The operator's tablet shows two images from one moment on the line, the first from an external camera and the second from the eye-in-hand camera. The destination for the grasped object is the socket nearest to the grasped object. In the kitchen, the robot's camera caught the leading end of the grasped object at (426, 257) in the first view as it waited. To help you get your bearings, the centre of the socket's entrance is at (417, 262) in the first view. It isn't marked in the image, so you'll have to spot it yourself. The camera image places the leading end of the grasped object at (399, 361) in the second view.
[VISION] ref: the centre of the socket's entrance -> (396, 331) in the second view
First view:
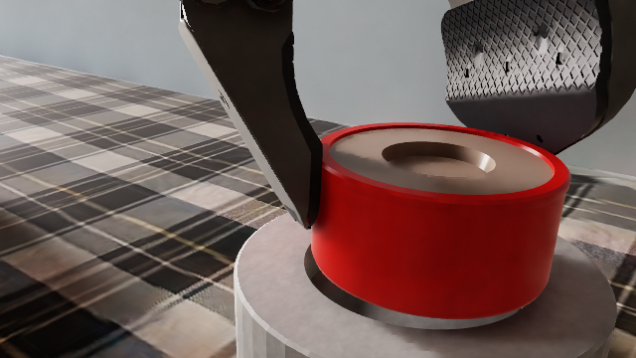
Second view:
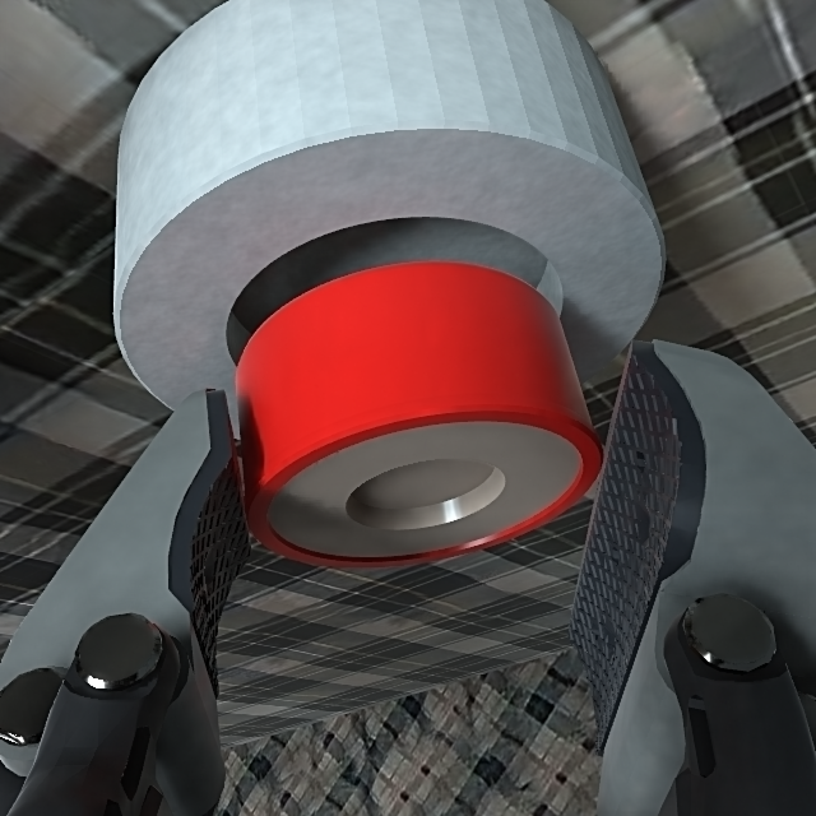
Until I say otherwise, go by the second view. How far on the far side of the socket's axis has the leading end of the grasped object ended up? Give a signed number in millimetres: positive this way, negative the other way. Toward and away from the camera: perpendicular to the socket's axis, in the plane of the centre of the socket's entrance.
3.9
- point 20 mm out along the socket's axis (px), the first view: (423, 182)
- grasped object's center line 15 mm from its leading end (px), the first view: (433, 196)
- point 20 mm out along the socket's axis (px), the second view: (414, 443)
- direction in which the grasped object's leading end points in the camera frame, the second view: [-0.17, -0.86, 0.49]
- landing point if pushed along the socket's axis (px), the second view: (397, 345)
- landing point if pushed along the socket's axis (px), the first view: (424, 270)
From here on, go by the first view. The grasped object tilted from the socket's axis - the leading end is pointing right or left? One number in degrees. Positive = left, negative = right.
1
